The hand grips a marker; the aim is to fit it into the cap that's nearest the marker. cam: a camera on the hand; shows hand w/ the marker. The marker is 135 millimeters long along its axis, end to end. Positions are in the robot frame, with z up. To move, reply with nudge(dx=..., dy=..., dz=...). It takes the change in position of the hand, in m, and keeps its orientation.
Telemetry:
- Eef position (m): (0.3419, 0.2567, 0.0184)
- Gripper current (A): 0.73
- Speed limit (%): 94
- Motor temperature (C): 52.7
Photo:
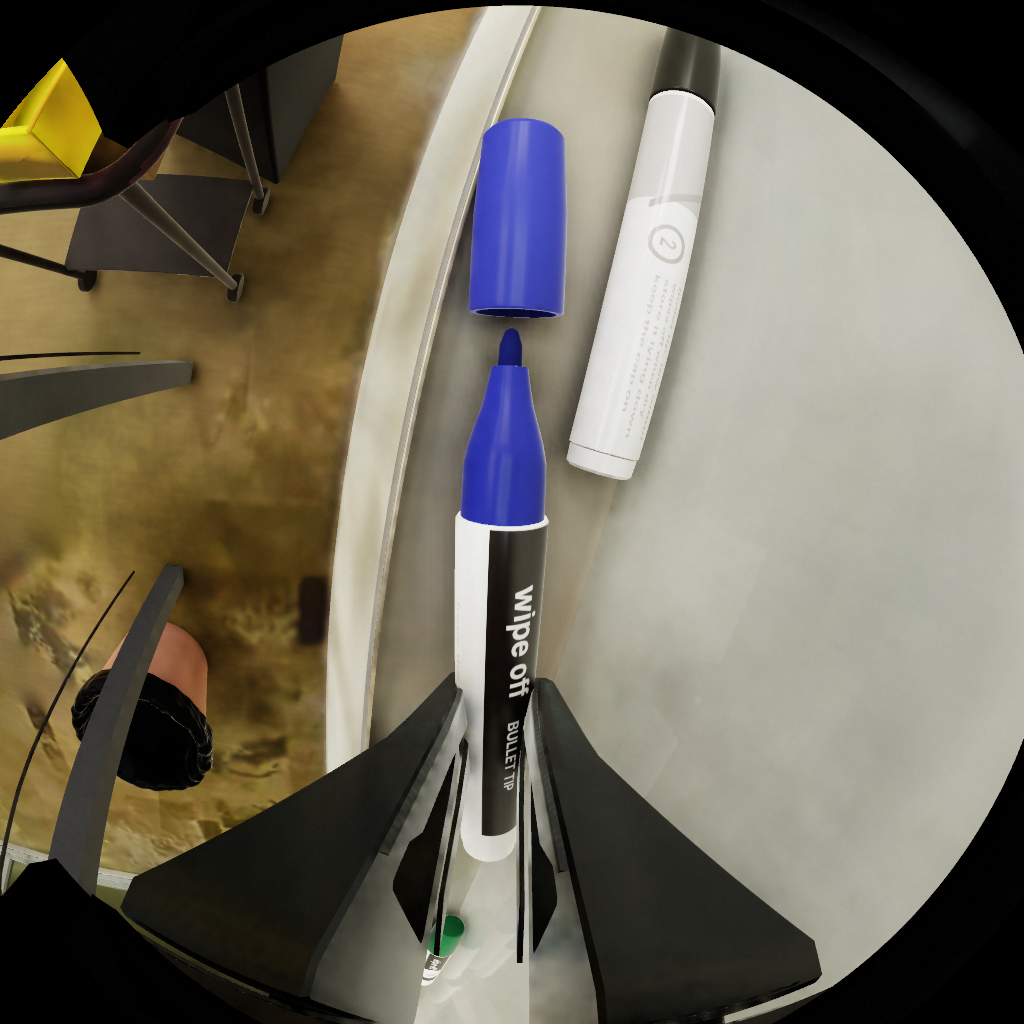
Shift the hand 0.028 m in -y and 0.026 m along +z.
nudge(dx=0.0000, dy=-0.0280, dz=0.0260)
